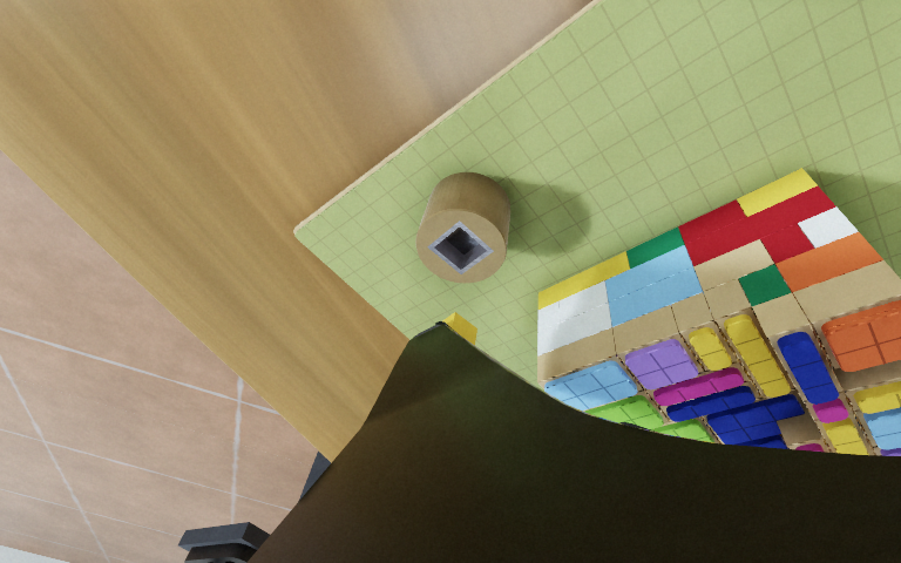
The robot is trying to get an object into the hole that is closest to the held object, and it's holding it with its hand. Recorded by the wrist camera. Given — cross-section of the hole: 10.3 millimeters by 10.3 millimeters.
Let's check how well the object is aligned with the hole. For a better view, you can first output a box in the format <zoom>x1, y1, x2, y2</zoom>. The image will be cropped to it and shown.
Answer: <zoom>370, 200, 550, 380</zoom>
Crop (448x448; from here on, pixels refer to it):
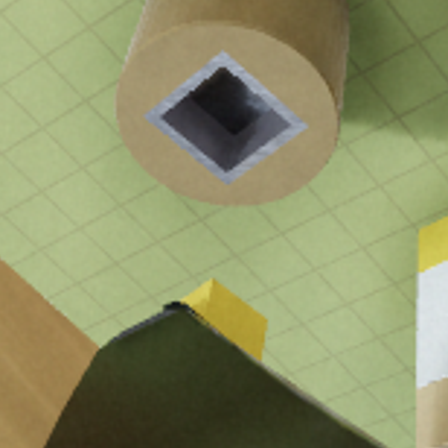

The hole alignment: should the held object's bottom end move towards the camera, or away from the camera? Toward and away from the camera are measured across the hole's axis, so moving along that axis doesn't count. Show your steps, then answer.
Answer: Leading end at [215, 315], hole at [225, 121]
Gap along the axis ≈ 17.5 mm
Pushed straight in, it lands at [236, 206]
Its miss has a component of 80.6 px away from the camera
Scale that way ≈ 6.88 px/mm
Offset = 80.6 / 6.88 = 11.7 mm
Answer: towards

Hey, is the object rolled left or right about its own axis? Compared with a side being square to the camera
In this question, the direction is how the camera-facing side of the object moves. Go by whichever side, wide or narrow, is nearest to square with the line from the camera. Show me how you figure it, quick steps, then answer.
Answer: Across its leading end, its midline runs from [187, 295] to [242, 335]
Square to the camera, that would run from [179, 308] to [252, 323]
So it's rolled about 34° right
Answer: right

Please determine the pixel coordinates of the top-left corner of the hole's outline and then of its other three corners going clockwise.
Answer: [159, 117], [223, 65], [291, 125], [226, 173]

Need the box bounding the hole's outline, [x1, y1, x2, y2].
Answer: [159, 65, 291, 173]

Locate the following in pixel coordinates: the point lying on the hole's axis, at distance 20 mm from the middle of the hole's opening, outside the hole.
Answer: [197, 245]

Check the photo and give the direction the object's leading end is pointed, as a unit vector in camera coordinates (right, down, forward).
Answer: [0.16, -0.65, 0.74]

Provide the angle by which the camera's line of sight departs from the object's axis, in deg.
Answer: 47
